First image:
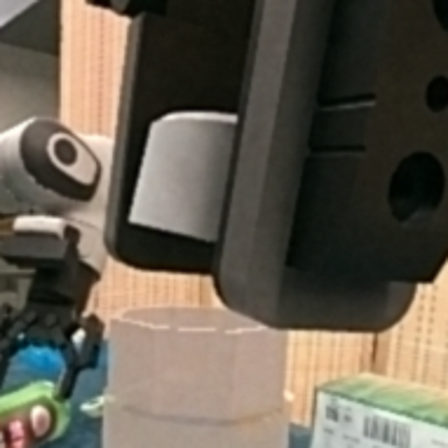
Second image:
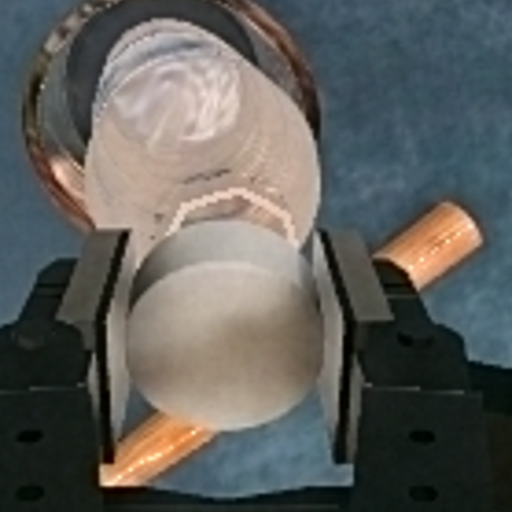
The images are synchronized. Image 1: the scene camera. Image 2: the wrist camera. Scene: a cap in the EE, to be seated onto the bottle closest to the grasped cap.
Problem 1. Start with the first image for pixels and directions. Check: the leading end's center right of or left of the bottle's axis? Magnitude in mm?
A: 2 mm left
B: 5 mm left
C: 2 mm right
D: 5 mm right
D
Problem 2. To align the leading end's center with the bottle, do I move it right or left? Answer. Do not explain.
Left
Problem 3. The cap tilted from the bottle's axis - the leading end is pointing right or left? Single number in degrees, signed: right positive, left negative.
-12
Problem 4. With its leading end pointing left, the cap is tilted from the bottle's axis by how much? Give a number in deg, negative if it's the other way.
12
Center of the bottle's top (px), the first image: [197, 316]
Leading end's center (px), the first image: [236, 246]
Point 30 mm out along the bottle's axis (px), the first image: [206, 93]
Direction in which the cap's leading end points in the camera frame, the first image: [-0.23, 0.96, 0.14]
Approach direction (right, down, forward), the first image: [-0.03, 0.99, 0.12]
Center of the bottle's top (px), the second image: [230, 258]
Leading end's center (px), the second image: [224, 304]
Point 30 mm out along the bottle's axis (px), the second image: [251, 323]
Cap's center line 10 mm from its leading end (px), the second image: [224, 339]
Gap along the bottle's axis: 10 mm
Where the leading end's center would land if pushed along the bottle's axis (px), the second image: [218, 284]
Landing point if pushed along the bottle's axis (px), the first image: [233, 317]
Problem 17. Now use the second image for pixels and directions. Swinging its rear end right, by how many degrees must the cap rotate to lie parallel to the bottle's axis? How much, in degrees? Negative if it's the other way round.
8
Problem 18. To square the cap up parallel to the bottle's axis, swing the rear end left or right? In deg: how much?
Right, 8°
